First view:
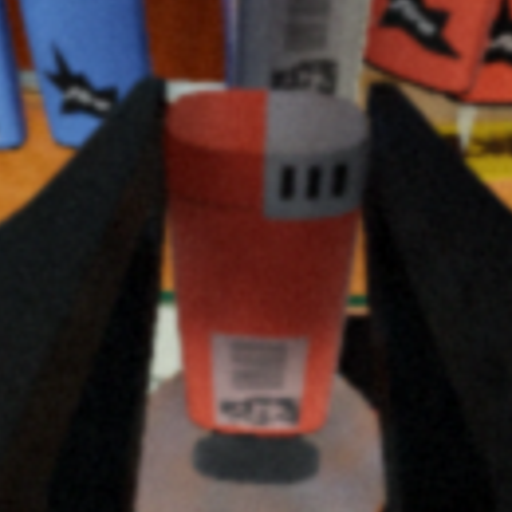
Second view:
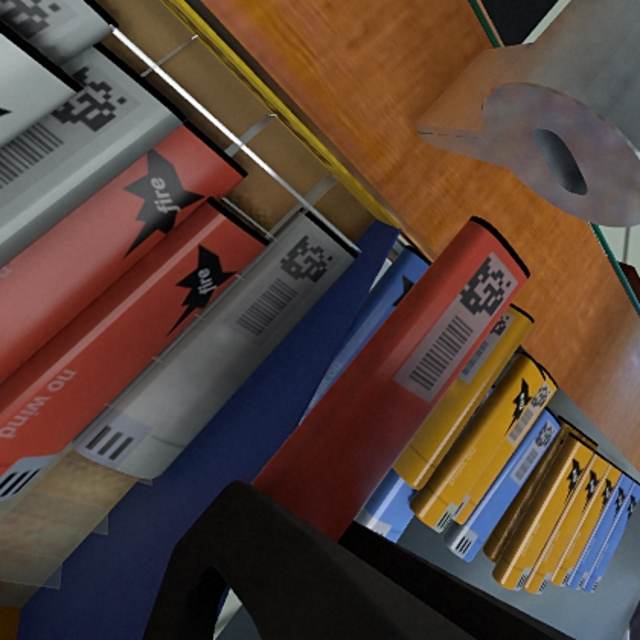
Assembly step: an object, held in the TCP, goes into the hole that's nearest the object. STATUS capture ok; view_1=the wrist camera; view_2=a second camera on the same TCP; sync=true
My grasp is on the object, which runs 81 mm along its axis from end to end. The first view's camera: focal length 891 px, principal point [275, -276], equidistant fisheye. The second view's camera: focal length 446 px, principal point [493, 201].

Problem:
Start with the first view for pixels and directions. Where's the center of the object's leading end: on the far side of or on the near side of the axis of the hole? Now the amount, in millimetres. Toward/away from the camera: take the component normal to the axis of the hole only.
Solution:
1 mm to the near side
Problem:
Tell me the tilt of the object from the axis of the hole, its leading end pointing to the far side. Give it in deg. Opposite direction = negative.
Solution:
-1
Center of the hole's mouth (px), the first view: [256, 458]
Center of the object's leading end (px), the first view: [257, 411]
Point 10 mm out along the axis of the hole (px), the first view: [256, 442]
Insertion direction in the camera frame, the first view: [-0.03, 0.93, 0.38]
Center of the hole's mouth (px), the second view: [560, 163]
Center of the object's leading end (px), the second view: [502, 246]
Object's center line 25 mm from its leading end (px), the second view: [439, 328]
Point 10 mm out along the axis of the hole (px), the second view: [540, 190]
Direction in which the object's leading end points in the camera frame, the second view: [0.60, -0.74, 0.31]
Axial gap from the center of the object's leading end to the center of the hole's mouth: 29 mm
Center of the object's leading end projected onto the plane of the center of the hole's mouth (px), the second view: [563, 164]
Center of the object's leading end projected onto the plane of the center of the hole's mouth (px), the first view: [255, 462]
